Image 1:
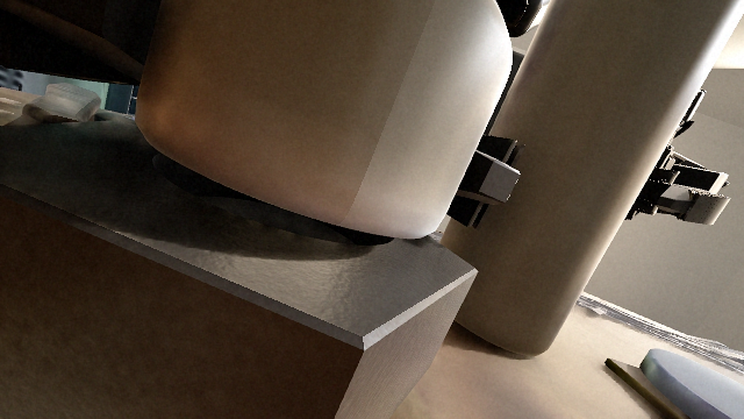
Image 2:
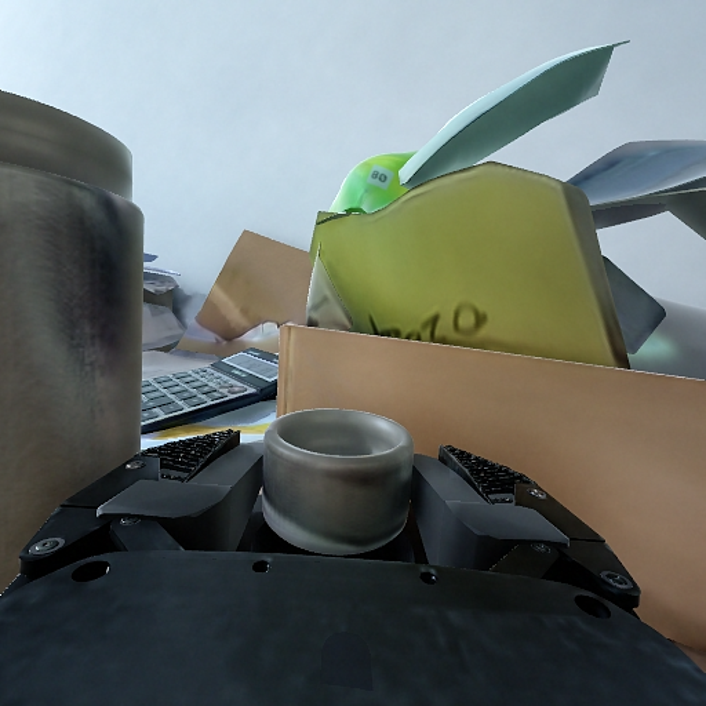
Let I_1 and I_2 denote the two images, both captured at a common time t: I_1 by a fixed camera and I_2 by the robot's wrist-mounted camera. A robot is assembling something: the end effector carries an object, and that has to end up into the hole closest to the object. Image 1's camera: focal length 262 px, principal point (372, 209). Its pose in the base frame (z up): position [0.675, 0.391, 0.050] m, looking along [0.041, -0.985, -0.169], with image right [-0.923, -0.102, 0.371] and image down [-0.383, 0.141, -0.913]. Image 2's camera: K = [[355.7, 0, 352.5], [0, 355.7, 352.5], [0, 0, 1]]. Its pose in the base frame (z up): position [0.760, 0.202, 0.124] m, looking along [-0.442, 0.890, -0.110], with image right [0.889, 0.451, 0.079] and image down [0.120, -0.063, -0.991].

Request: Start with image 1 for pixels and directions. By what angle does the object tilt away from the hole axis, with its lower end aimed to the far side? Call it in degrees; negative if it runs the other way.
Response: -1
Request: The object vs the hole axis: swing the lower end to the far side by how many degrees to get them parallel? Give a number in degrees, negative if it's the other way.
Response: 1
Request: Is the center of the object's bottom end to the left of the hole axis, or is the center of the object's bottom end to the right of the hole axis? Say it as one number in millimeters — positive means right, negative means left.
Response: 2
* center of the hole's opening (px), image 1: (292, 192)
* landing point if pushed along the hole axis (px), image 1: (297, 208)
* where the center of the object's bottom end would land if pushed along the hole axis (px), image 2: (334, 522)
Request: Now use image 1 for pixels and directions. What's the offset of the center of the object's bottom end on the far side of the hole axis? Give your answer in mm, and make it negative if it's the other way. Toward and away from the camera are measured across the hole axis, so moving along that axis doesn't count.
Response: -15
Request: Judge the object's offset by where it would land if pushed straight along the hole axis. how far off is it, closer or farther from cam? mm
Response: closer, 15 mm
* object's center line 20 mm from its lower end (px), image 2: (338, 465)
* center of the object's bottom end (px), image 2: (335, 509)
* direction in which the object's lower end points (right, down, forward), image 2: [-0.07, 0.99, 0.13]
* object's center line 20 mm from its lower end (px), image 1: (336, 101)
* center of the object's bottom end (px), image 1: (306, 185)
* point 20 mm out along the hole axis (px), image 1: (316, 125)
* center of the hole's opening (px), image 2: (333, 544)
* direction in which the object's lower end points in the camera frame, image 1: [-0.37, 0.92, 0.15]
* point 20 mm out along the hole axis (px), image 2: (337, 496)
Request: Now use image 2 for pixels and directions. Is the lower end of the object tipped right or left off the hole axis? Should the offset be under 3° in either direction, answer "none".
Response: none
